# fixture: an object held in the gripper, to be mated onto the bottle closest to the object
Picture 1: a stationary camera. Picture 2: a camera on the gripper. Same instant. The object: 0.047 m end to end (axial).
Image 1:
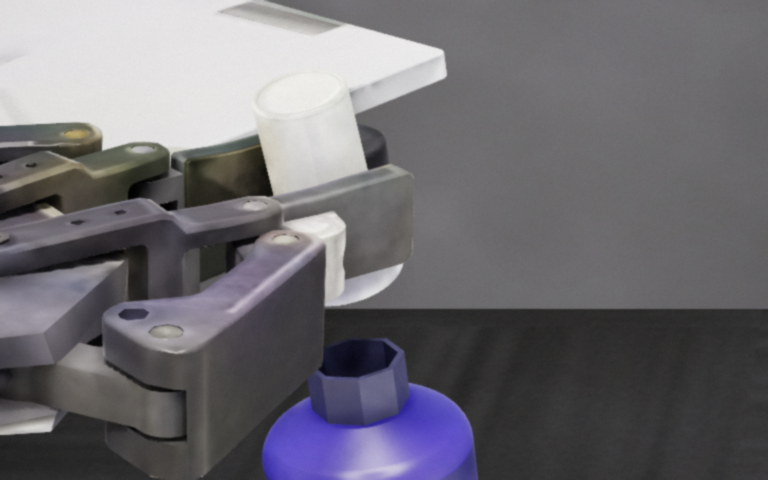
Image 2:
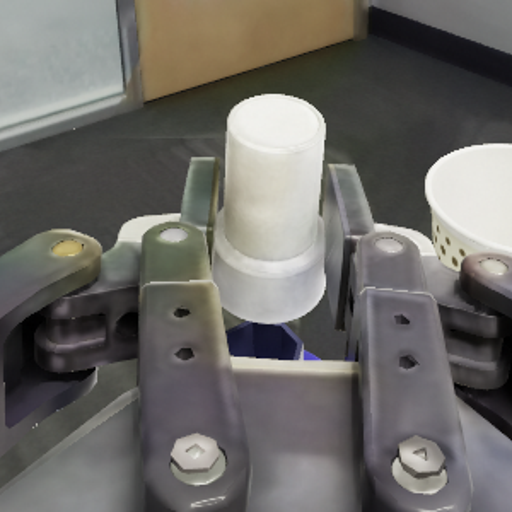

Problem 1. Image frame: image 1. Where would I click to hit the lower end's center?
(342, 271)
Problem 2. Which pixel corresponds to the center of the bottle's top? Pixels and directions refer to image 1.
(354, 358)
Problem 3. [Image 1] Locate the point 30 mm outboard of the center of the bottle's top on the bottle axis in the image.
(338, 241)
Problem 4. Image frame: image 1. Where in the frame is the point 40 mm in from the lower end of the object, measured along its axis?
(306, 119)
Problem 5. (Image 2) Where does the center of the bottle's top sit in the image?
(258, 349)
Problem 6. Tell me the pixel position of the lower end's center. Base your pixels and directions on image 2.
(266, 276)
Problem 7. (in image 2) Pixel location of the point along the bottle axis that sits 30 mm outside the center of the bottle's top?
(255, 251)
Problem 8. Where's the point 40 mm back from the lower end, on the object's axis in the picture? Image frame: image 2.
(275, 146)
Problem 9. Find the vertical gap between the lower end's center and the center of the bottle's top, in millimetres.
24.0 mm
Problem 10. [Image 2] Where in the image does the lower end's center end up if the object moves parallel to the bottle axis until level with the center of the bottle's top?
(269, 355)
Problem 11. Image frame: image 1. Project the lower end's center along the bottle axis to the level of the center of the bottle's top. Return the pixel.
(355, 364)
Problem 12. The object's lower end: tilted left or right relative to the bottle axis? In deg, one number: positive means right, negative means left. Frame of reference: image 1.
5
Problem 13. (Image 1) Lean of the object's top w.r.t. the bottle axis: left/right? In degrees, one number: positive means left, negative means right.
5
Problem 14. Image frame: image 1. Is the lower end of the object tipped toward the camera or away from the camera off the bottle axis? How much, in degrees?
away, 8°
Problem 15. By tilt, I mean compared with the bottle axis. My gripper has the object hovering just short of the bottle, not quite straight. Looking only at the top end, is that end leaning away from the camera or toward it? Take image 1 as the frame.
Toward the camera.
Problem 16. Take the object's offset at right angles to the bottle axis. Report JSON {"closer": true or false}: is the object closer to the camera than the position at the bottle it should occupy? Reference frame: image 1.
{"closer": true}
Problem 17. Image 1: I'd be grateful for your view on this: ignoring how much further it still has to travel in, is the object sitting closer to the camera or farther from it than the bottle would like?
closer
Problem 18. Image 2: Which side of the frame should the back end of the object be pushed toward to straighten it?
Left
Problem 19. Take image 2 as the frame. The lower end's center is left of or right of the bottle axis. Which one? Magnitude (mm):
right, 2.6 mm
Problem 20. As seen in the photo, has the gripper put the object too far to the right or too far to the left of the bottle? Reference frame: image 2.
It has put it too far to the right.
